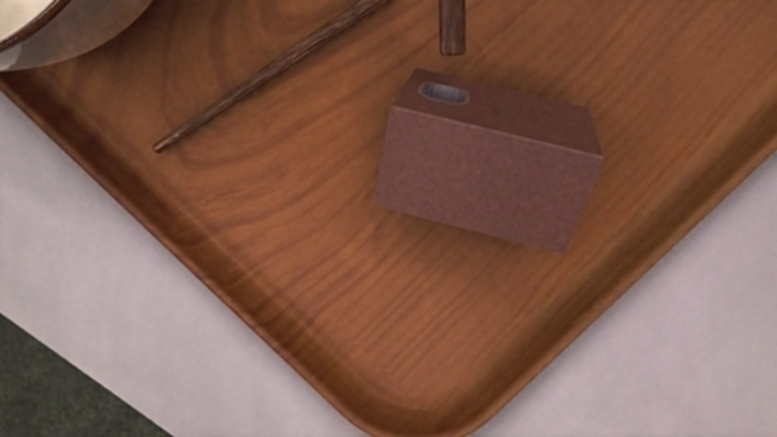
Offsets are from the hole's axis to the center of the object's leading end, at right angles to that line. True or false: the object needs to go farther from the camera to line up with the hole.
True
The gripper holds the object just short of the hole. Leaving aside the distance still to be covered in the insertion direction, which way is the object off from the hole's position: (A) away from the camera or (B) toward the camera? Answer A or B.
B
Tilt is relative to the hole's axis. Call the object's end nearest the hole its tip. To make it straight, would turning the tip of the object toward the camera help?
No
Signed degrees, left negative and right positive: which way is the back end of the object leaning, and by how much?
-14°
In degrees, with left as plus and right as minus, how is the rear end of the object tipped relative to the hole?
+14°
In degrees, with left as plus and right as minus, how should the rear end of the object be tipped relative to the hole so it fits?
-14°
